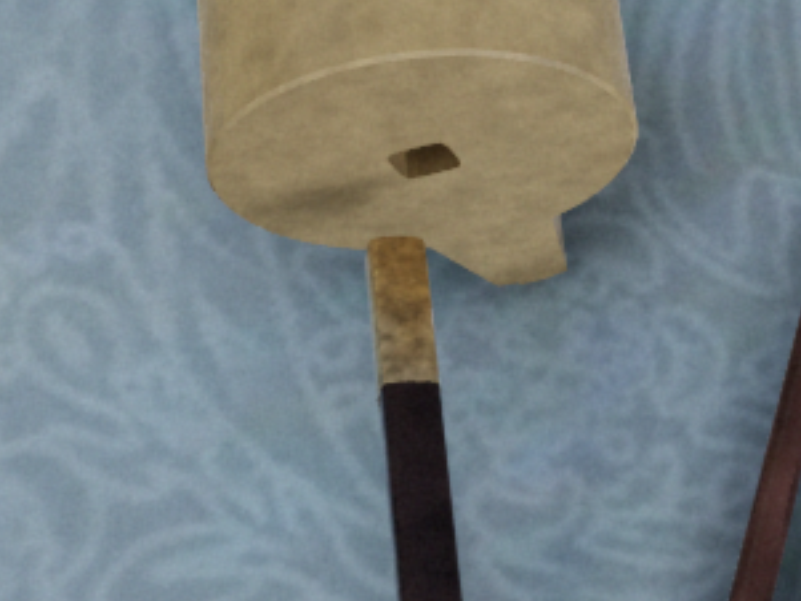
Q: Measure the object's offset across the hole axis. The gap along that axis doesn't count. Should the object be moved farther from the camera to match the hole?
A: No
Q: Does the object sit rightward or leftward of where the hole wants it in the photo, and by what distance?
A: Leftward, 5 mm
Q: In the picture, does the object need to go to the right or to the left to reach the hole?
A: It needs to go to the right.
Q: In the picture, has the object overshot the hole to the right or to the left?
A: It has overshot to the left.
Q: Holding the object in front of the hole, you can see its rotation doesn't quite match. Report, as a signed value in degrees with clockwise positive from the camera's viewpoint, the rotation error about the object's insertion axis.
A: +26 degrees
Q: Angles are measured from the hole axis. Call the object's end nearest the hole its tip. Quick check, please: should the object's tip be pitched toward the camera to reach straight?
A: Yes
